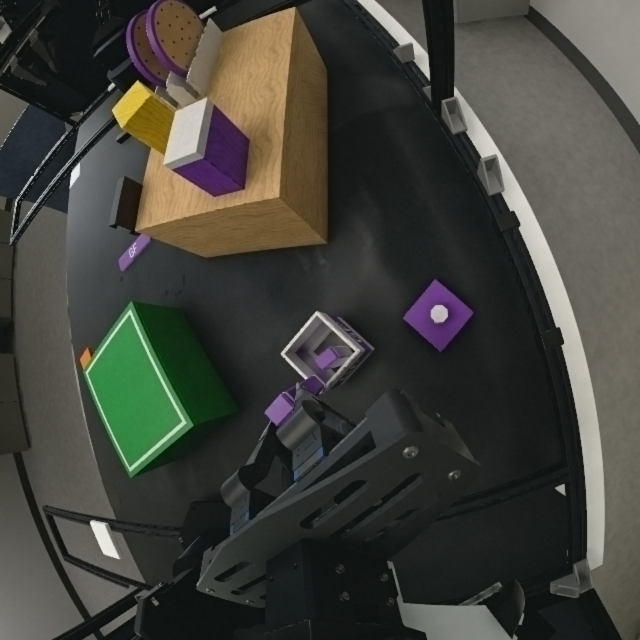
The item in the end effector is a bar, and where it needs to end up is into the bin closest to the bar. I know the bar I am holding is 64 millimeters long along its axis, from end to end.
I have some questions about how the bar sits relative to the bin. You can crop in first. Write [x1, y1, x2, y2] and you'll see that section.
[200, 250, 440, 490]
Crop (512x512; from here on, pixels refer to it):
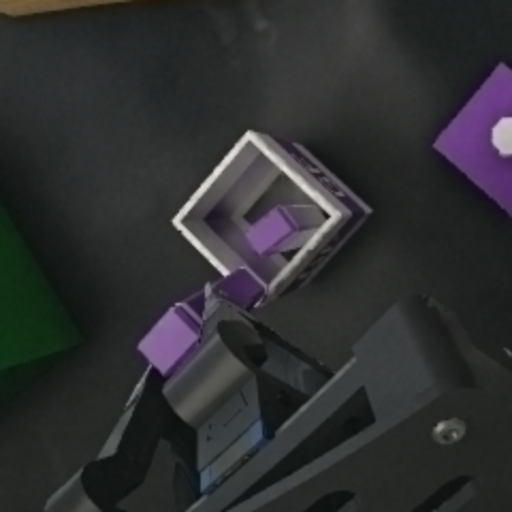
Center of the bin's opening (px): [252, 219]
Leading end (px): [242, 293]
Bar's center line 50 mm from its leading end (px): [188, 330]
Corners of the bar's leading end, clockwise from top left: [247, 262], [272, 286], [238, 323], [214, 298]
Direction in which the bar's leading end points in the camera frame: [0.31, -0.03, 0.95]
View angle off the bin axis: 19 degrees
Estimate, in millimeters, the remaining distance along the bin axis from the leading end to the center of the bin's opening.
Can't tell exactly at this size: probably 0 to 27 mm. A closer look would help.
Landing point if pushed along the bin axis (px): [255, 288]
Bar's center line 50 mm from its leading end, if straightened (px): [187, 314]
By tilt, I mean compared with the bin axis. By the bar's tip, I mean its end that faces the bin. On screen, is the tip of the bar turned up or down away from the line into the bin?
up
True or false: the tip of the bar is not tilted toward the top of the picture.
False
